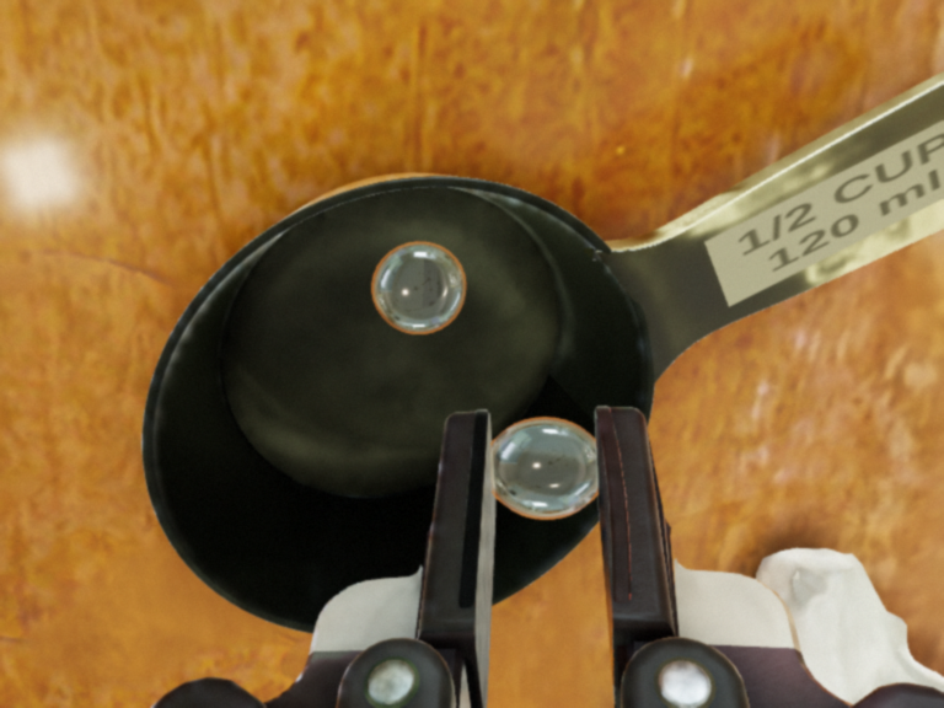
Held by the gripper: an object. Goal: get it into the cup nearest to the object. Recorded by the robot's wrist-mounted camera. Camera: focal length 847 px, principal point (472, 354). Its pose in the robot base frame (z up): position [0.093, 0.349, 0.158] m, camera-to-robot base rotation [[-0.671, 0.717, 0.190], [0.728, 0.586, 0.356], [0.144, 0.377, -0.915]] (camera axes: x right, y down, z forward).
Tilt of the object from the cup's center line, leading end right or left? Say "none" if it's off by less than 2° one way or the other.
right
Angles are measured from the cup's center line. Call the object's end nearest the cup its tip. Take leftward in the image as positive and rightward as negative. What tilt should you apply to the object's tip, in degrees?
15°
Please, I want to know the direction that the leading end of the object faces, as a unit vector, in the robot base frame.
[-0.34, -0.05, -0.94]
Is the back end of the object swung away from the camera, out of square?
Yes
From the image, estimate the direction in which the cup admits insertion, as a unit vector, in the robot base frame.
[0.00, 0.00, -1.00]
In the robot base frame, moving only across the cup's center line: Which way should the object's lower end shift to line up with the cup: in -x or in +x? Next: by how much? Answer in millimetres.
14.8 mm +x
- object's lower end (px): (544, 451)
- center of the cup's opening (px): (406, 433)
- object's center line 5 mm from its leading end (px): (545, 476)
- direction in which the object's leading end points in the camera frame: [0.06, -0.63, 0.78]
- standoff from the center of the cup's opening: 12.6 mm
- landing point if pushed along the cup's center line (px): (527, 414)
